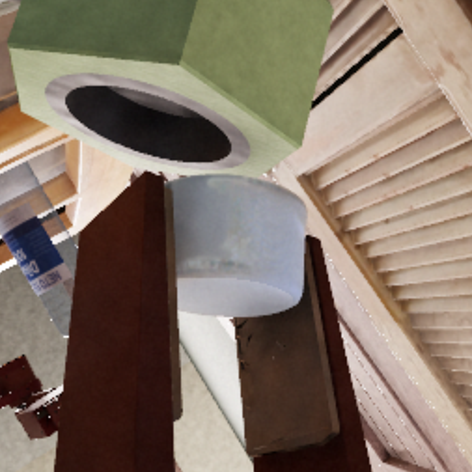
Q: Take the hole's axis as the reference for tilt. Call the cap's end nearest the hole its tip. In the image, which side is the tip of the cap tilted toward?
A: Left
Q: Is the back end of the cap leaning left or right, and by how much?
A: Right, 8.9°
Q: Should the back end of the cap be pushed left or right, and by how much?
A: Left, 8.9°
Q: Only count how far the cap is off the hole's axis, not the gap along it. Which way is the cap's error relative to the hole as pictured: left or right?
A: Right
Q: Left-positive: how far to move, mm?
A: 18 mm
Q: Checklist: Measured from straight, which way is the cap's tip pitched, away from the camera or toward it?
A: The tip is pitched 11.3° away from the camera.
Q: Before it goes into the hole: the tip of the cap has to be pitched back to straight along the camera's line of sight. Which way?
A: Toward the lens
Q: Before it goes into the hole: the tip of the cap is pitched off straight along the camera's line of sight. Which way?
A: Away from the lens
